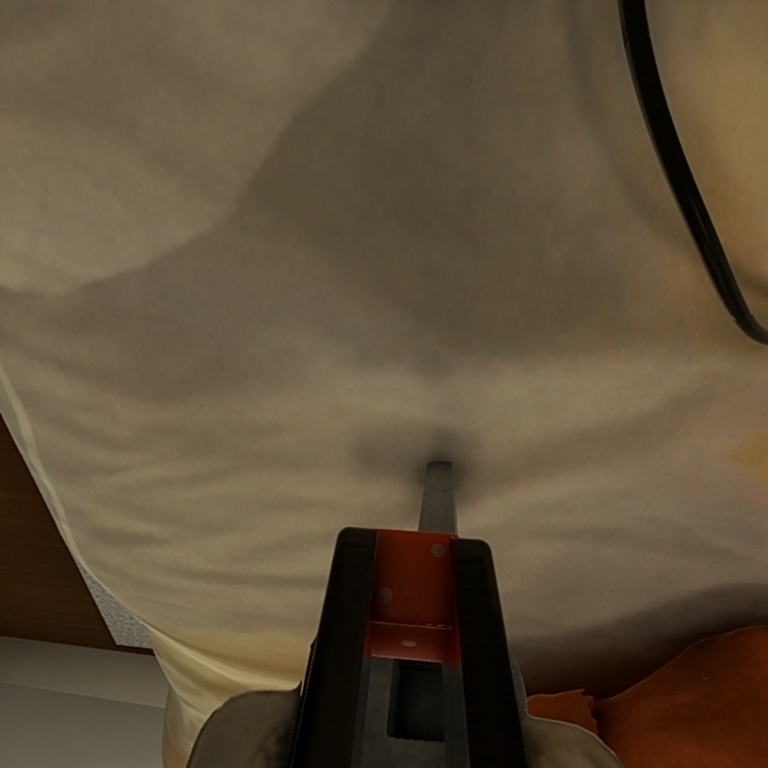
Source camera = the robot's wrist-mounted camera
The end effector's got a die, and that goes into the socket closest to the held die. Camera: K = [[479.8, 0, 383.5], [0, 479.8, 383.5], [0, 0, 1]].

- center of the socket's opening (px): (428, 693)
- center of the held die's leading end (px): (409, 614)
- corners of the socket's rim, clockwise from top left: (394, 651), (468, 654), (469, 744), (385, 737)
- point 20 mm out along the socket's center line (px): (416, 649)
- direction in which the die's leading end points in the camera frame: [0.01, 0.75, 0.66]
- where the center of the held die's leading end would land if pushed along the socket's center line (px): (431, 693)

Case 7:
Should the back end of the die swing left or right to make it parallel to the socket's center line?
left

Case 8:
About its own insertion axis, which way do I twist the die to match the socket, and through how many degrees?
Clockwise, through 2 degrees.

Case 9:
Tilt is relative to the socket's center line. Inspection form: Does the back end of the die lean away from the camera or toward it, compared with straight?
The back end leans 9° toward the camera.

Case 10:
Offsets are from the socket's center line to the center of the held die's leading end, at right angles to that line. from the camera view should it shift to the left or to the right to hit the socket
to the left

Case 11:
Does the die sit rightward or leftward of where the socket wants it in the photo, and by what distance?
Rightward, 0.6 mm
